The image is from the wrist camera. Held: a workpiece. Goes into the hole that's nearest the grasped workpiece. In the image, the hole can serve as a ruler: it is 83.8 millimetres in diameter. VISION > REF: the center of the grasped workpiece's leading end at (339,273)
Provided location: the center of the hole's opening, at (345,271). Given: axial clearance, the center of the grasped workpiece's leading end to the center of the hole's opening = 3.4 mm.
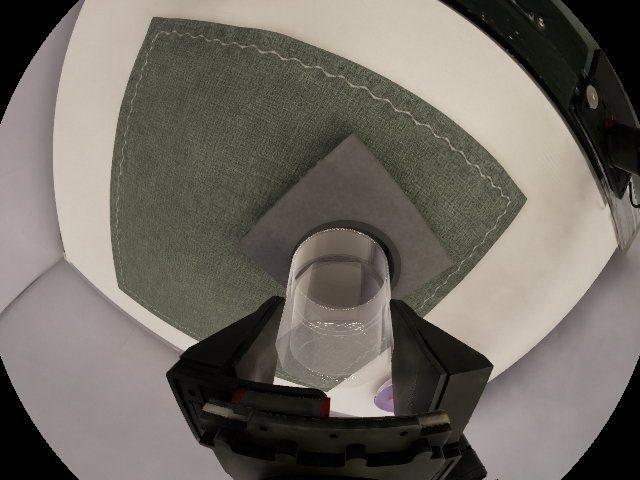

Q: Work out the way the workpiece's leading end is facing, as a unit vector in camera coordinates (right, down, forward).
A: [0.10, -0.41, 0.91]

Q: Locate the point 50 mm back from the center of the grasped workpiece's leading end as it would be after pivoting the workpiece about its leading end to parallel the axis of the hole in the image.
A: (336,316)

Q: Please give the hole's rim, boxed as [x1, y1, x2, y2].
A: [297, 227, 394, 307]

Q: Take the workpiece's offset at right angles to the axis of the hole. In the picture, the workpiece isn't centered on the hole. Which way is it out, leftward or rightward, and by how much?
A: Leftward, 4.9 mm

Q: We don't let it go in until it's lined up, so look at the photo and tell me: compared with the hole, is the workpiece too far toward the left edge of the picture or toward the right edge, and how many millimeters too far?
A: Toward the left edge, 4.9 mm

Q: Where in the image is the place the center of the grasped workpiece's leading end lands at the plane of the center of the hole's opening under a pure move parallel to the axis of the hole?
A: (339,271)

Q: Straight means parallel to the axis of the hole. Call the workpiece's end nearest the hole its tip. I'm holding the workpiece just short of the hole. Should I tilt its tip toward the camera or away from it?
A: Toward the camera.

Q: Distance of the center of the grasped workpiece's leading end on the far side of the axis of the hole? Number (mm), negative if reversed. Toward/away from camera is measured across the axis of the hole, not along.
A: -0.2

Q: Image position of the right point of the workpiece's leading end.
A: (388,275)

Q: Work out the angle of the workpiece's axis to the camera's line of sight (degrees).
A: 32.7 degrees

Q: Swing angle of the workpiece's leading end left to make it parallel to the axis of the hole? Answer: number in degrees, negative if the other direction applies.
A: -0.9
